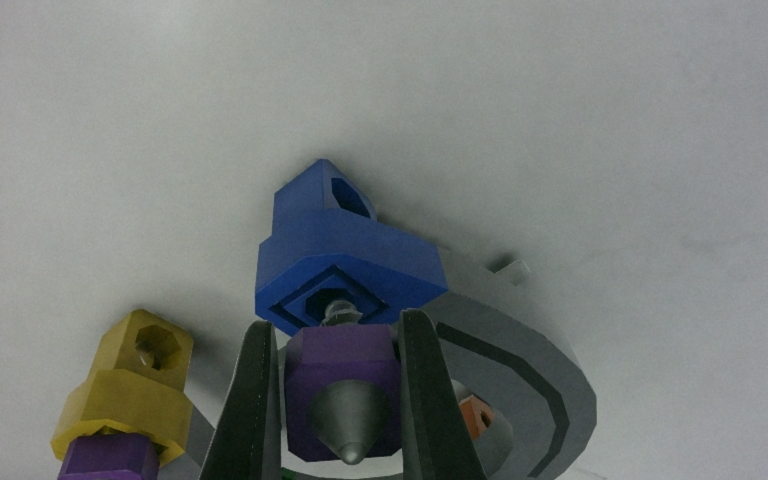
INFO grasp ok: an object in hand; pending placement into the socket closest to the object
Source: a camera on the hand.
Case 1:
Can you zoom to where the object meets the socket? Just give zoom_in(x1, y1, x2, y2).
zoom_in(210, 230, 410, 430)
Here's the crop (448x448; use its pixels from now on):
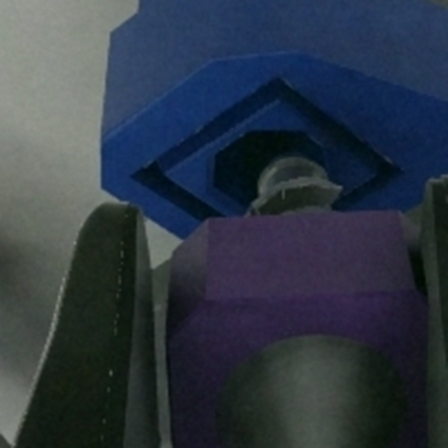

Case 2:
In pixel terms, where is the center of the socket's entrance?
(272, 175)

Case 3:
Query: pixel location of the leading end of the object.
(292, 172)

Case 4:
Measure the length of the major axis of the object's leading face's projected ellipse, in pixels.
62

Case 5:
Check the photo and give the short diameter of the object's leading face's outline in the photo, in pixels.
53

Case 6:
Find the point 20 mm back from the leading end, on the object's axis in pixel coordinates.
(302, 295)

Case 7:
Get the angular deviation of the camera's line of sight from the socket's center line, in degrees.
49

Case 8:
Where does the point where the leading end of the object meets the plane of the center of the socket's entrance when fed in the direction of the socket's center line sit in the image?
(291, 159)

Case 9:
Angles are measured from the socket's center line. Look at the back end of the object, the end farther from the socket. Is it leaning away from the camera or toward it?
Toward it

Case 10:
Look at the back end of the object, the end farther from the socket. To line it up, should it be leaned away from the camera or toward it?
Away

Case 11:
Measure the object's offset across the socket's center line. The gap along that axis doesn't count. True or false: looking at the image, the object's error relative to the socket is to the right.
True

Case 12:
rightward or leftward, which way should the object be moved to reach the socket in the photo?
leftward

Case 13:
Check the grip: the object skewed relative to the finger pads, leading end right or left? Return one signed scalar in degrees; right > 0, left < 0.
-2

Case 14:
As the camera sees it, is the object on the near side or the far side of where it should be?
the near side

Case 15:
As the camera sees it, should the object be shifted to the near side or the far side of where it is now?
the far side
